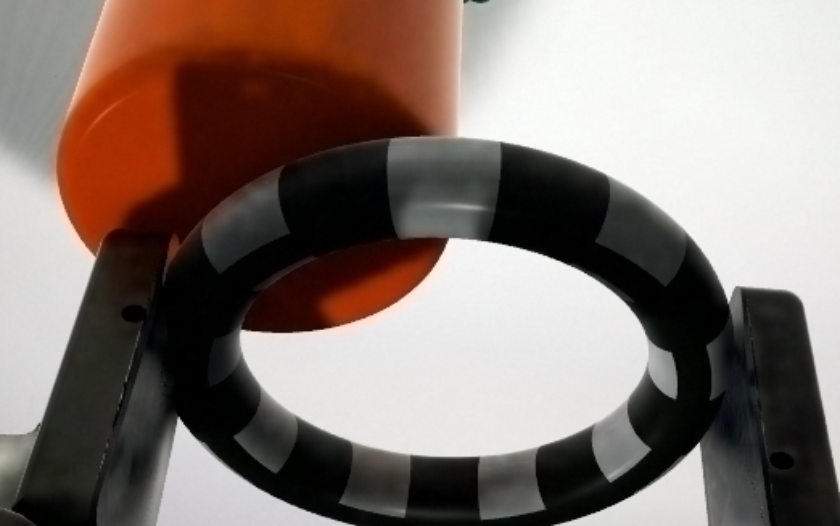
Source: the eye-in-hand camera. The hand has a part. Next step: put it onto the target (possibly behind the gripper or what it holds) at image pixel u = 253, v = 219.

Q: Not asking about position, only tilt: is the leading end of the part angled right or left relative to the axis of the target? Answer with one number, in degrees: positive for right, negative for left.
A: -1

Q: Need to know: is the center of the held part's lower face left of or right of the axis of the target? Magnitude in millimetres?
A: Right, 21.0 mm

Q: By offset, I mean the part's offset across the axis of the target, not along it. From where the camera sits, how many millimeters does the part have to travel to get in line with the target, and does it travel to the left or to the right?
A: 21.0 mm, to the left

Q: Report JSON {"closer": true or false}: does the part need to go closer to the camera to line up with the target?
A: {"closer": true}

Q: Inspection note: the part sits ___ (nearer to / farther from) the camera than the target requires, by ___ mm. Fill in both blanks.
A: Farther from, 10.3 mm

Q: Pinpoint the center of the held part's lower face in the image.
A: x=445, y=326

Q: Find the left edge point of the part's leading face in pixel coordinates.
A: x=173, y=297

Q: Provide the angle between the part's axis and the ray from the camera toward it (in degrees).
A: 50°

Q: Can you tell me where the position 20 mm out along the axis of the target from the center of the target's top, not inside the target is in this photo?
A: x=225, y=374

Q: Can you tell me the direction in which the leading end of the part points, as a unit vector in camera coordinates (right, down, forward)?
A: [0.01, -0.77, 0.64]

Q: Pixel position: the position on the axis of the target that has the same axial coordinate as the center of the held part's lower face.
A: x=250, y=236

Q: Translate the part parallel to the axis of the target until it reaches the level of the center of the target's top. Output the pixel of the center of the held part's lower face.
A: x=446, y=309

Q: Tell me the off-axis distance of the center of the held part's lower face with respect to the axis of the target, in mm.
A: 23.4 mm
